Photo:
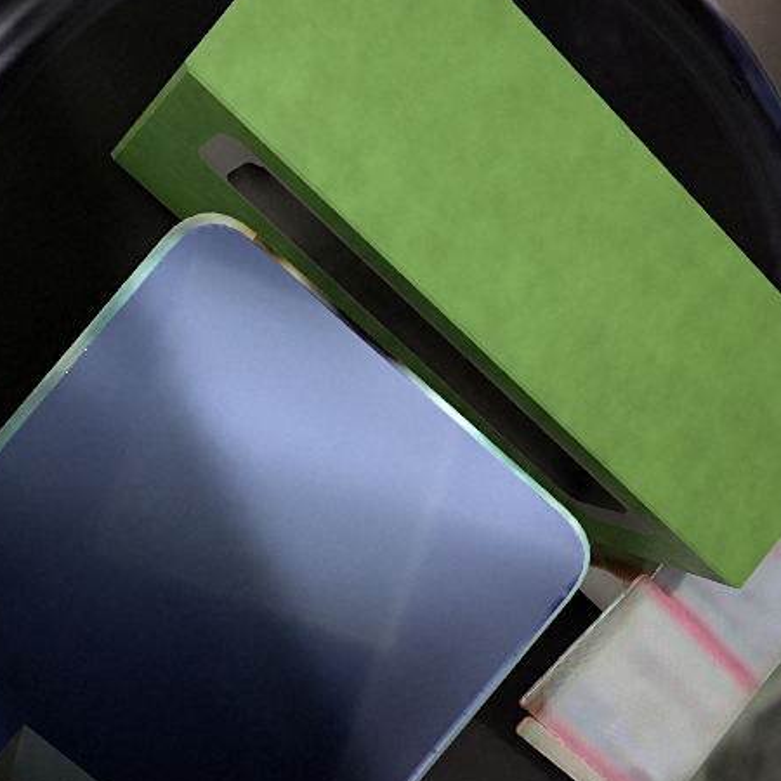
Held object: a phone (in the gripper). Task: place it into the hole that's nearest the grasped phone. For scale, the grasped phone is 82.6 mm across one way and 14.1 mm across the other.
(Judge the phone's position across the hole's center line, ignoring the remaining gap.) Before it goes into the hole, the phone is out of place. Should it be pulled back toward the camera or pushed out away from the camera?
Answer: Pushed out
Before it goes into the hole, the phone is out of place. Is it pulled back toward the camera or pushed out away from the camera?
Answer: Pulled back
